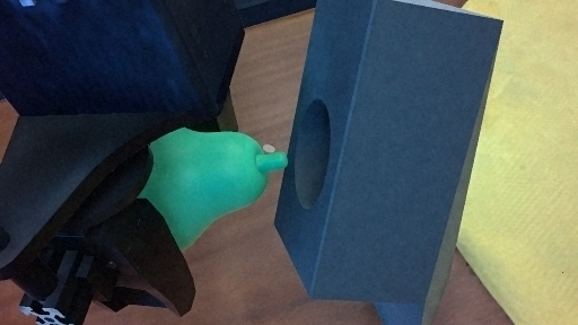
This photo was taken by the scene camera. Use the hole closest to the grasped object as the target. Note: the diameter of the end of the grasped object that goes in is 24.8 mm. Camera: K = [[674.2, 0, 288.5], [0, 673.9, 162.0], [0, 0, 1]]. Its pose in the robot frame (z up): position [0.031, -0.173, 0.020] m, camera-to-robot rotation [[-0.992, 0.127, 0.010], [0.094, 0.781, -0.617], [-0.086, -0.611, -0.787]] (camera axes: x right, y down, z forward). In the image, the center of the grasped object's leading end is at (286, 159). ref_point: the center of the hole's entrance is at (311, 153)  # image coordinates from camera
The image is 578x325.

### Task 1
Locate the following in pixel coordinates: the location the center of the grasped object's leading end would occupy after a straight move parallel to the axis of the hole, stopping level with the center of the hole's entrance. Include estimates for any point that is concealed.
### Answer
(297, 160)

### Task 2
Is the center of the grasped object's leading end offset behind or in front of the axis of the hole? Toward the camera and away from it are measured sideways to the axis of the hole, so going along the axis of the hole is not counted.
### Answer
behind

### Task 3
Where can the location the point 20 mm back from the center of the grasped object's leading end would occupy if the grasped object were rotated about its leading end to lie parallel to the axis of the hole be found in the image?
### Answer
(210, 151)

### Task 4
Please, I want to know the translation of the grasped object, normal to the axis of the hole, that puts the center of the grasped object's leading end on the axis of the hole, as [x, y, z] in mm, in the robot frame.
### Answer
[-3.5, 5.6, 9.2]

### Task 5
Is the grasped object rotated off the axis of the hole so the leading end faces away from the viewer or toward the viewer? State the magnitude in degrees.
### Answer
33° toward

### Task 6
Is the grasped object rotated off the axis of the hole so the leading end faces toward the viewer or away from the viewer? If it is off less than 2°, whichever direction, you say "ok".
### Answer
toward

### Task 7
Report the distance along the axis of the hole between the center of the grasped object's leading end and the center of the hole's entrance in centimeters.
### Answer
0.32 cm

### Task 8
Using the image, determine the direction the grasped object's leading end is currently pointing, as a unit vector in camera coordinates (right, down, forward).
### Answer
[0.94, -0.19, -0.28]

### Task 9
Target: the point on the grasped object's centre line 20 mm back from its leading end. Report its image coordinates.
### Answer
(216, 173)

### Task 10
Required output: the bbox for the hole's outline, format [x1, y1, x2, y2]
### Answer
[294, 98, 330, 208]

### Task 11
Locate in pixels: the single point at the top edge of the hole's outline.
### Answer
(317, 98)

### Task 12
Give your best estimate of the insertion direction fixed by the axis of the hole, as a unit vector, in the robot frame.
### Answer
[-0.93, 0.00, -0.36]

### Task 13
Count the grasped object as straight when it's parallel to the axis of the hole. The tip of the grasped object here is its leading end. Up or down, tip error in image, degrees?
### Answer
Up 17°

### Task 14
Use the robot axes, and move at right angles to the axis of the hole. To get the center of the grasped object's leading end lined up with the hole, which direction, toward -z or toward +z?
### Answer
+z

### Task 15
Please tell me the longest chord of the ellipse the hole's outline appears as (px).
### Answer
111

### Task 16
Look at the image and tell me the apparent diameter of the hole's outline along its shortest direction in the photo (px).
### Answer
34

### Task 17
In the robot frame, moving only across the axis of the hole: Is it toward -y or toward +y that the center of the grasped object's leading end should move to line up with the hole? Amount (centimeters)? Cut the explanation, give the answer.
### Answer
0.56 cm +y
